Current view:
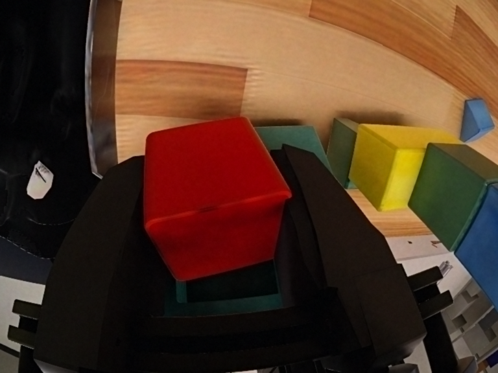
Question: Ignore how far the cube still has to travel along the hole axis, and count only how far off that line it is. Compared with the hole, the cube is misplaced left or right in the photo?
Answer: Left
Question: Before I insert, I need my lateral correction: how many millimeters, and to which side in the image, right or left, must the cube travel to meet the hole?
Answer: 2.7 mm, right
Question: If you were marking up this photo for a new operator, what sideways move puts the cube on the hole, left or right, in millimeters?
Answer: Right, 2.7 mm
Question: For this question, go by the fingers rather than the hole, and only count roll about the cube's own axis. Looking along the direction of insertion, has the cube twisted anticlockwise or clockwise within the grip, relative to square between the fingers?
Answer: anticlockwise
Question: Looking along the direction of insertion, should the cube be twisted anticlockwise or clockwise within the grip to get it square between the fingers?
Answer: clockwise
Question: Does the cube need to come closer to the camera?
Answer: Yes.
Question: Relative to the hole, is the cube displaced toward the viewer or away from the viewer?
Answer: Away from the viewer
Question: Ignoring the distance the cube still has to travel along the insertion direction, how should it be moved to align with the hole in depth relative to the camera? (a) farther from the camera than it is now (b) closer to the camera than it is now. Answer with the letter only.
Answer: b
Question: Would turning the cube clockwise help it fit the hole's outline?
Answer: Yes.
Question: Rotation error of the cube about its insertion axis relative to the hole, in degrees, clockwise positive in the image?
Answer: -9
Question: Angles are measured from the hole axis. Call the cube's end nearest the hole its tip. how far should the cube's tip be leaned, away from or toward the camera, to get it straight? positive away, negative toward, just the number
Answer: +12°
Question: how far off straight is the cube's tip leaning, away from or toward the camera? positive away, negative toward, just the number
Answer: -12°
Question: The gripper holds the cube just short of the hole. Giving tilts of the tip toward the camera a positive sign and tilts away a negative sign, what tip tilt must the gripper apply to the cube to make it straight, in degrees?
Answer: -12°
